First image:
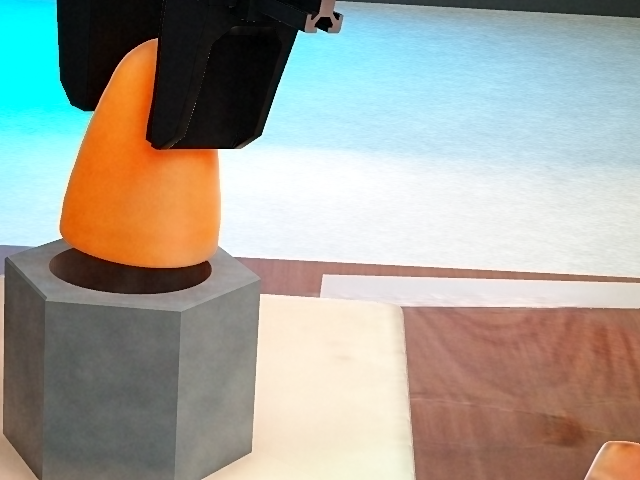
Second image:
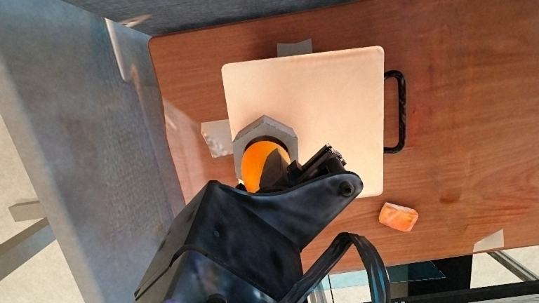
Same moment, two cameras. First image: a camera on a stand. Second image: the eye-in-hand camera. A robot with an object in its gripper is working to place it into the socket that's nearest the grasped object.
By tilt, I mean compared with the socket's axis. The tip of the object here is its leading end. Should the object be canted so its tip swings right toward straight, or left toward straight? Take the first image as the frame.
Right
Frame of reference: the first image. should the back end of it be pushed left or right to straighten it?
left
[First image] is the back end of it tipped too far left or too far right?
right
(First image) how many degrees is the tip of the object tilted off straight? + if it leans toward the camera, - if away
-2.4°
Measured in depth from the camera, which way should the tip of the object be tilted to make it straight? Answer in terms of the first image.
Toward the camera
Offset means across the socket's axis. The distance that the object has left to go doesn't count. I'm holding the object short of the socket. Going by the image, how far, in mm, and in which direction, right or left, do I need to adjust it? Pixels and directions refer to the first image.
1.4 mm, left
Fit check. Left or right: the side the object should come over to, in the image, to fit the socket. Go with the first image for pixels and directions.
Left
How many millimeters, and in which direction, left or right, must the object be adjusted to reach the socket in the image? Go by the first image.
1.4 mm, left
